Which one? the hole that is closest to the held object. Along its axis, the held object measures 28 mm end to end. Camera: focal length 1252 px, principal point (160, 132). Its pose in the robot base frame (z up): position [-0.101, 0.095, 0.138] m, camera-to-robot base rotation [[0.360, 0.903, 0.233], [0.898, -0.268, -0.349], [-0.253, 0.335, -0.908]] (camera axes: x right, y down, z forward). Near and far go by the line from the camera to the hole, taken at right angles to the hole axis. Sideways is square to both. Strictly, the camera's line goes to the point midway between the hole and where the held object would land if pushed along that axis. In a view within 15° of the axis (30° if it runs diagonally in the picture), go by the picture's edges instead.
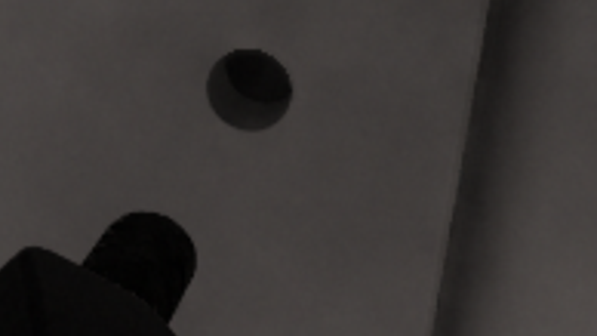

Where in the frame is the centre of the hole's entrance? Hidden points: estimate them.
(248, 90)
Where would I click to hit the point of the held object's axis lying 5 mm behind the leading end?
(133, 280)
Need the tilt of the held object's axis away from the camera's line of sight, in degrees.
29°
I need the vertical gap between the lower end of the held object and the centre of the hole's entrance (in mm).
33 mm
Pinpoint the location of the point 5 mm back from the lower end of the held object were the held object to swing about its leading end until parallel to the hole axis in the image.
(133, 280)
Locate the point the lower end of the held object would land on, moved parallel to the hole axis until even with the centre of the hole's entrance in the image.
(229, 123)
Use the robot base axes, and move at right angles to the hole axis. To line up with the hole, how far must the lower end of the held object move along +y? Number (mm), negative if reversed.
3
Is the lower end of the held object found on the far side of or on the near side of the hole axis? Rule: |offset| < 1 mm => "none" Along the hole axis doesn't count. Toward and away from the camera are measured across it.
Far side
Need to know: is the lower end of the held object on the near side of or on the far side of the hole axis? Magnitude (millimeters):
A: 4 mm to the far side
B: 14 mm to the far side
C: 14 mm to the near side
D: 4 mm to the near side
A
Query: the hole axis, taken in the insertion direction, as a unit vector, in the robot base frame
[0.00, 0.00, -1.00]
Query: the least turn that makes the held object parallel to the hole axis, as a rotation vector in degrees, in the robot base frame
[0, 0, 0]
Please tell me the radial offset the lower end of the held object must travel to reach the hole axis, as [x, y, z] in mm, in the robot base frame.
[-2.9, 3.3, 0.0]
